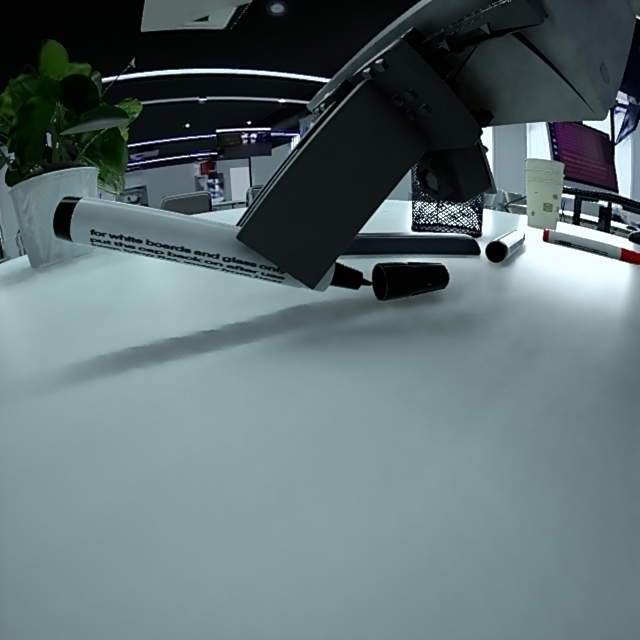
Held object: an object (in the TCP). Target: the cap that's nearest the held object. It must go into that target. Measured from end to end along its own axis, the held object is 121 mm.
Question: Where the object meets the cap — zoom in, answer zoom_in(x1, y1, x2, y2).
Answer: zoom_in(310, 230, 410, 330)
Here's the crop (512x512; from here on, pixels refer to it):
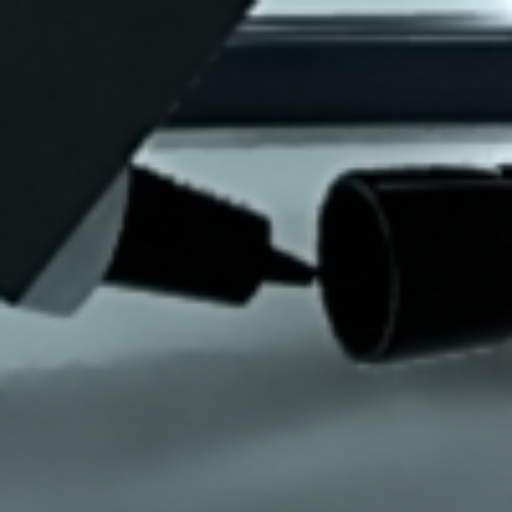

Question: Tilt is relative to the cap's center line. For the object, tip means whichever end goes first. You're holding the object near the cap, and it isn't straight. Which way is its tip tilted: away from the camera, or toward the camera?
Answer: away

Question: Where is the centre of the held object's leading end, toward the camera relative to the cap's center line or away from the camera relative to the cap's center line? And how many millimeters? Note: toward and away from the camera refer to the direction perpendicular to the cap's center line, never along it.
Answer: 0 mm

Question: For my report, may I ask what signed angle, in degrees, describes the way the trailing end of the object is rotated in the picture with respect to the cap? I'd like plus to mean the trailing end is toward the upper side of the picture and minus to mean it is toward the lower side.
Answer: +18°

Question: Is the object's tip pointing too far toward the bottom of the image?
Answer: Yes
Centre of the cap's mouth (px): x=354, y=269
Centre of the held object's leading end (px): x=311, y=275
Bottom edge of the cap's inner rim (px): x=363, y=353
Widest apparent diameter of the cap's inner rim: 168 px
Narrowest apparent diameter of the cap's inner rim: 69 px
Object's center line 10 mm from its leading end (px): x=200, y=246
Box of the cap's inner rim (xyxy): [320, 185, 391, 353]
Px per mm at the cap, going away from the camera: 5.2
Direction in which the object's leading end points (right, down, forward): [0.91, 0.17, 0.38]
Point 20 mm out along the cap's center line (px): x=114, y=296
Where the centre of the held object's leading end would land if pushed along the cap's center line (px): x=356, y=270
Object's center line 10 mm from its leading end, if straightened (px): x=191, y=288
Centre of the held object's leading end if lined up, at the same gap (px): x=309, y=274
